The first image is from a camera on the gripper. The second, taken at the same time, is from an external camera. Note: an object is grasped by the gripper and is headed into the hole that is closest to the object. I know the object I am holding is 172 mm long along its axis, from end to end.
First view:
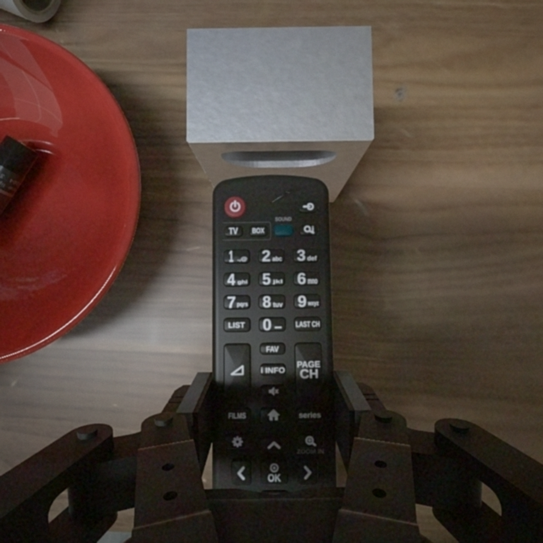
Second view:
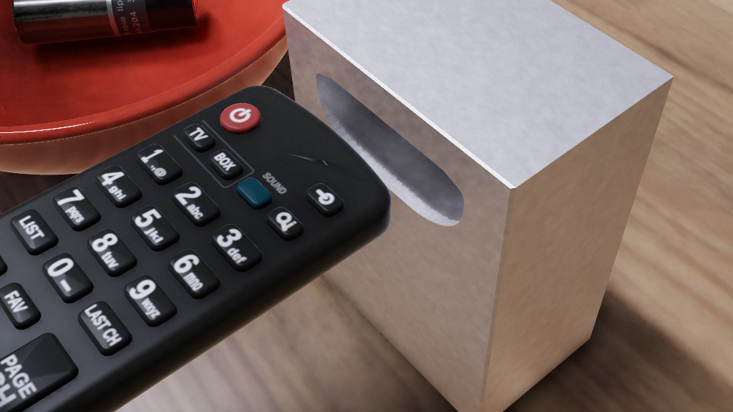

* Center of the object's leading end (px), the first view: [270, 177]
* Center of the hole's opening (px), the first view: [278, 159]
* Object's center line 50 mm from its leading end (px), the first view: [272, 304]
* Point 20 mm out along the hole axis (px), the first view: [279, 207]
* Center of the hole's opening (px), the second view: [385, 155]
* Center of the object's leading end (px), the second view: [338, 148]
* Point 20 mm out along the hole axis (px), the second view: [308, 204]
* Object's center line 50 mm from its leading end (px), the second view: [118, 287]
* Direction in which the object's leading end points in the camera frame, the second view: [0.77, -0.52, 0.38]
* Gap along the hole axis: 9 mm
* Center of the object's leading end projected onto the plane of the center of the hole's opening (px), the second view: [374, 126]
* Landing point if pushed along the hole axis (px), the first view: [270, 154]
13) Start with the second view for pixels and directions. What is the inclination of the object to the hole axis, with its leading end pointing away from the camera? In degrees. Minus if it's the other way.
0
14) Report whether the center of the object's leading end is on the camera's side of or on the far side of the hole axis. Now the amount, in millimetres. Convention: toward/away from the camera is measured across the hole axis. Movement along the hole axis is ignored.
Camera's side, 3 mm
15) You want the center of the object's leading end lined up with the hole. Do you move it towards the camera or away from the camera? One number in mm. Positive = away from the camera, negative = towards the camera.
3
